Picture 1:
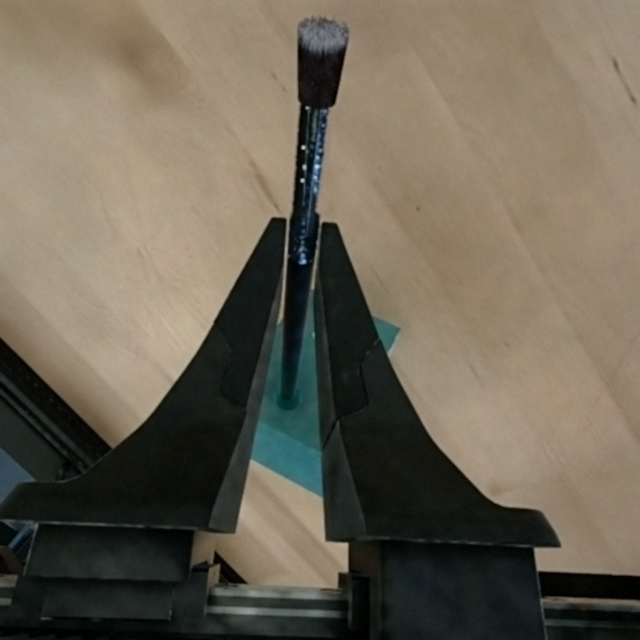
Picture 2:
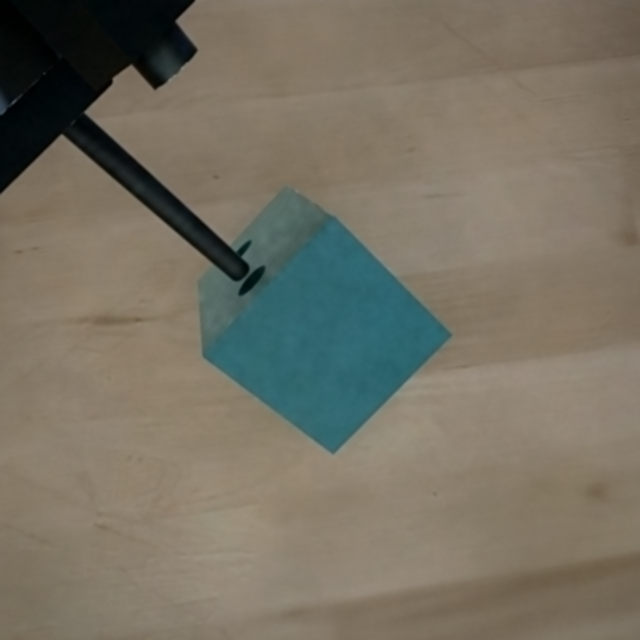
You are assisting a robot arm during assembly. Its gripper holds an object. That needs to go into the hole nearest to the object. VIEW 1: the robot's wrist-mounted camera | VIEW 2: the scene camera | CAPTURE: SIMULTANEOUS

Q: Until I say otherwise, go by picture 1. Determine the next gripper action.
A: It's lined up and straight, so push it straight in.
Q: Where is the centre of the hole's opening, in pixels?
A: (287, 397)
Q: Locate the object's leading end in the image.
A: (287, 395)
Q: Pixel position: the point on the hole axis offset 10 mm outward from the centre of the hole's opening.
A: (288, 386)
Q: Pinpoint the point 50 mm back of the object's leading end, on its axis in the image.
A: (294, 324)
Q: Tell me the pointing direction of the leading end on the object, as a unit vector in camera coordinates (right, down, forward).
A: [-0.10, 0.58, 0.81]
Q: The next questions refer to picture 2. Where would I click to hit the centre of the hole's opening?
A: (251, 280)
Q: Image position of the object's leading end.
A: (244, 275)
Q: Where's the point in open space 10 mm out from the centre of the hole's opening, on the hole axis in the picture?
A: (224, 257)
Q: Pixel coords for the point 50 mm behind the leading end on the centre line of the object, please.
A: (92, 140)
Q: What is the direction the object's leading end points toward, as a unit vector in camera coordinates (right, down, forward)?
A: [0.68, 0.62, 0.40]
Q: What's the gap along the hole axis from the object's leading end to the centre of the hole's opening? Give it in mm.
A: 2.6 mm
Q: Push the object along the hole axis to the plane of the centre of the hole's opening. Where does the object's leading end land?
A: (251, 281)
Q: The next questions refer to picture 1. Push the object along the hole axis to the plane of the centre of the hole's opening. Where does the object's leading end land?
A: (286, 398)
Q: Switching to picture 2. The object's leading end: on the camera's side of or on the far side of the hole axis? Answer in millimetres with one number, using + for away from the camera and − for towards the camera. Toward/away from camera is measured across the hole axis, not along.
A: -0.4
